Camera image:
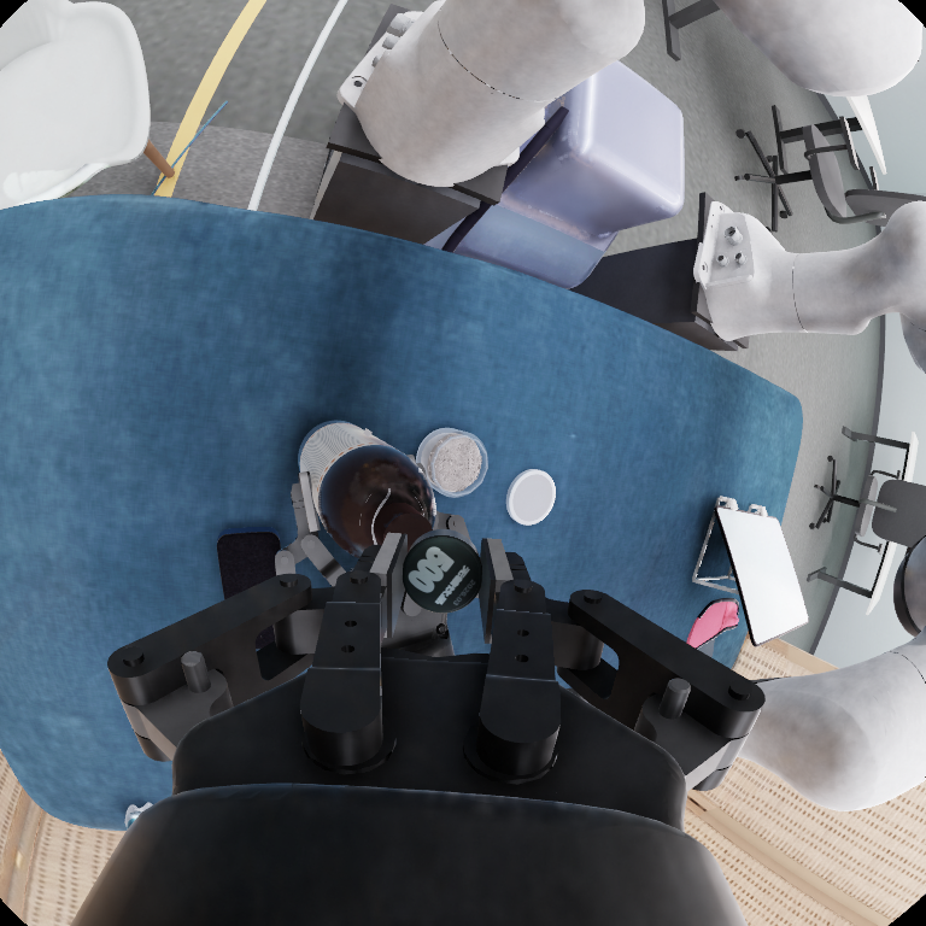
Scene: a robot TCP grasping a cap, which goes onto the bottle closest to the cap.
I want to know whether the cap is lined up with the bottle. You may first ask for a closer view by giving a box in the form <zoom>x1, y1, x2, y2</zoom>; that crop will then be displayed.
<zoom>360, 490, 500, 630</zoom>
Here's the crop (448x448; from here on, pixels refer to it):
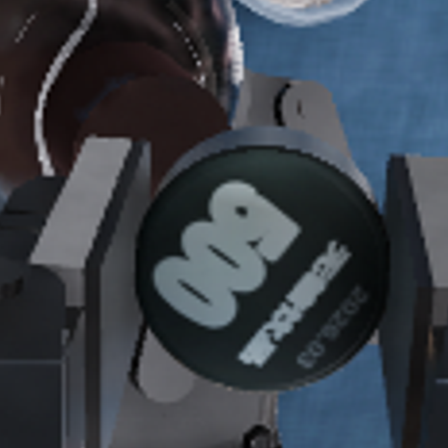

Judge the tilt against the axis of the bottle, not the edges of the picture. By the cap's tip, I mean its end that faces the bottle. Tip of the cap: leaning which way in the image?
Right

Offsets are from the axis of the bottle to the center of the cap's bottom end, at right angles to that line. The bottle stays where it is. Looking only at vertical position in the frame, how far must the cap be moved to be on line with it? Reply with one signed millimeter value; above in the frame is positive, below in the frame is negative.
-3 mm

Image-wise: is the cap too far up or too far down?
Too far up

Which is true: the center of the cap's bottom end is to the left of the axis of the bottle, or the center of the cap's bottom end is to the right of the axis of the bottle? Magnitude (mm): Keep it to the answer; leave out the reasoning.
Right, 1 mm

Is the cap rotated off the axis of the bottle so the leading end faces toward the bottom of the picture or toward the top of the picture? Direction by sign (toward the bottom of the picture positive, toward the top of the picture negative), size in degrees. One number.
13

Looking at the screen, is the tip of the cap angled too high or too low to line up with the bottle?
Too low
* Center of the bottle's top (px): (154, 154)
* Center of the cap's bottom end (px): (264, 241)
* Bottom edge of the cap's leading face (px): (266, 353)
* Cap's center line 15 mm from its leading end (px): (262, 273)
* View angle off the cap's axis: 13°
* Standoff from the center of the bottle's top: 37 mm
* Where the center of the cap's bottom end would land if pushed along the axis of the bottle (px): (157, 136)
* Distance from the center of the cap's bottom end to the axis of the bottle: 3 mm
